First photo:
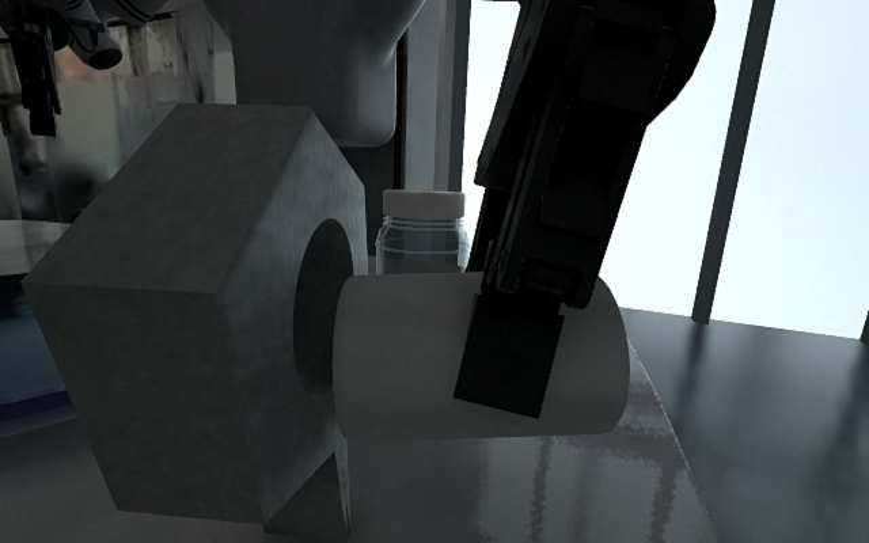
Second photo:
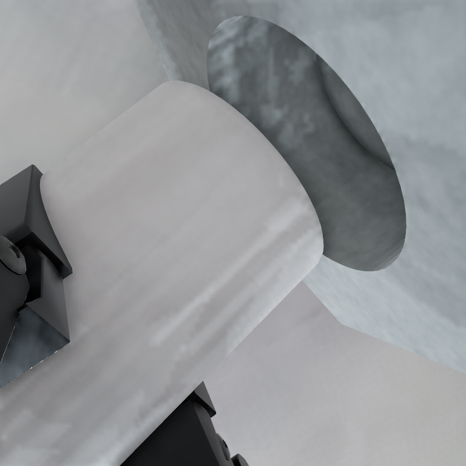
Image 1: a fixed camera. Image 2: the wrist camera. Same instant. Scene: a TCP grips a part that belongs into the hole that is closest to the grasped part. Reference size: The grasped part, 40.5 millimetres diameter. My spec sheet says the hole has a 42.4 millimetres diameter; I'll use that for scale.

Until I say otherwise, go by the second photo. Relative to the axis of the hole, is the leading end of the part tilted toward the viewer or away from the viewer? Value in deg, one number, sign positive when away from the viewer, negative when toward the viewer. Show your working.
If it were straight, the part would be seen about 72° from end-on
It's seen about 70° from end-on
Its rear end leans 72 - 70 = 2° toward the viewer, so its leading end points away from the viewer
Answer: 2

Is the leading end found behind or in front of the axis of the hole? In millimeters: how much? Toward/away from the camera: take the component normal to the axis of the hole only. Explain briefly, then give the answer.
The second photo: leading end at [238, 178], hole at [291, 158]
The first photo: leading end at [350, 355], hole at [330, 306]
Let g be the gap along the axis, d the offset away from the second photo's camera, and s the offset downward in the second photo
s ≈ -2.2 mm
In the second photo it looks 9.5 mm out along the axis: 0.91 g + 0.42 d + 0.01 s = 9.5
In the first photo it looks 12.0 mm across the axis (down is positive): 0.82 d - 0.57 s = 12.0
Solving: g = 4.4 mm, d = 13.1 mm
Answer: Behind, 13.1 mm

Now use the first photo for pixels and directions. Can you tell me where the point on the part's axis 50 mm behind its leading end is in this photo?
[546, 349]

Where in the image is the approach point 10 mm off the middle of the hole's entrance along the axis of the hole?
[370, 309]

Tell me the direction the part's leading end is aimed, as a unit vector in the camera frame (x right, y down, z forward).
[-1.00, 0.03, -0.02]

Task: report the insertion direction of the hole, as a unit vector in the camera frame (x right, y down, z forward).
[-1.00, -0.05, 0.06]

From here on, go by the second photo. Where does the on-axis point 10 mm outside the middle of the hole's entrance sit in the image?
[239, 194]

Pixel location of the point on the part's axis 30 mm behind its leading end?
[106, 295]

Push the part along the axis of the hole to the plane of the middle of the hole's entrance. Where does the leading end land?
[257, 164]

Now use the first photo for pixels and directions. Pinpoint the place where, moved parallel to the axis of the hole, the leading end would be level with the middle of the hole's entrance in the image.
[333, 354]

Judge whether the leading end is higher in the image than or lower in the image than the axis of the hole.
Lower

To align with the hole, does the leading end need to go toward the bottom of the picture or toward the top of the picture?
Up
